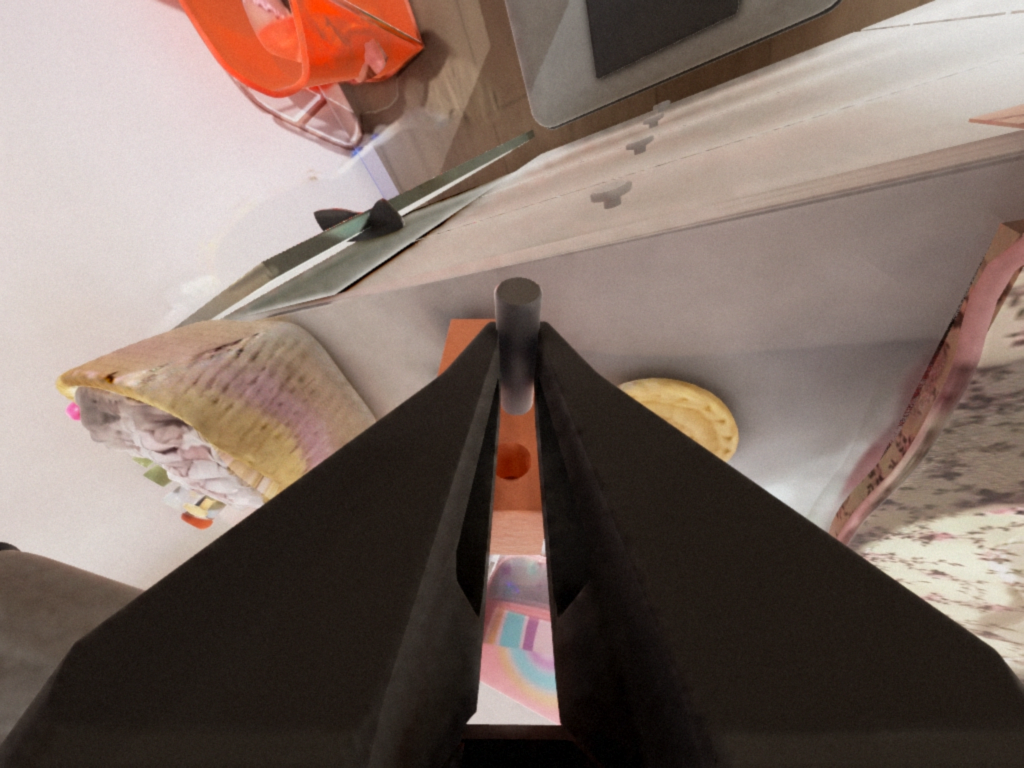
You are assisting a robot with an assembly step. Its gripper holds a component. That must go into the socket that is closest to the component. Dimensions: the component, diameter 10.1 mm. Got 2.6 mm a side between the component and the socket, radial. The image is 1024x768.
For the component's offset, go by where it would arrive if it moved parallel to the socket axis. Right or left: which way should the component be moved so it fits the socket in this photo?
left

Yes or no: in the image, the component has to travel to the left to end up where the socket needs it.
Yes

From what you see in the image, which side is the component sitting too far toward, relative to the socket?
The right

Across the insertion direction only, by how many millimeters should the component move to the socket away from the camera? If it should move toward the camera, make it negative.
-6.3 mm

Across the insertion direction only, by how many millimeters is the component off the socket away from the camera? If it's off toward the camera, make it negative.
+6.3 mm

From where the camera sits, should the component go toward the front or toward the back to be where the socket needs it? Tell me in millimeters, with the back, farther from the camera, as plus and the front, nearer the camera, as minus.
-6.3 mm

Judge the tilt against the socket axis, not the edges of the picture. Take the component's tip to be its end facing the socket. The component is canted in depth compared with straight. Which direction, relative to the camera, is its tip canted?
Away from the camera

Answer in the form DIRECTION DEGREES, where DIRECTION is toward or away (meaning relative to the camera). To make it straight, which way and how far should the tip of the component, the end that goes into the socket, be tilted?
toward 8.1

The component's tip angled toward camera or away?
away
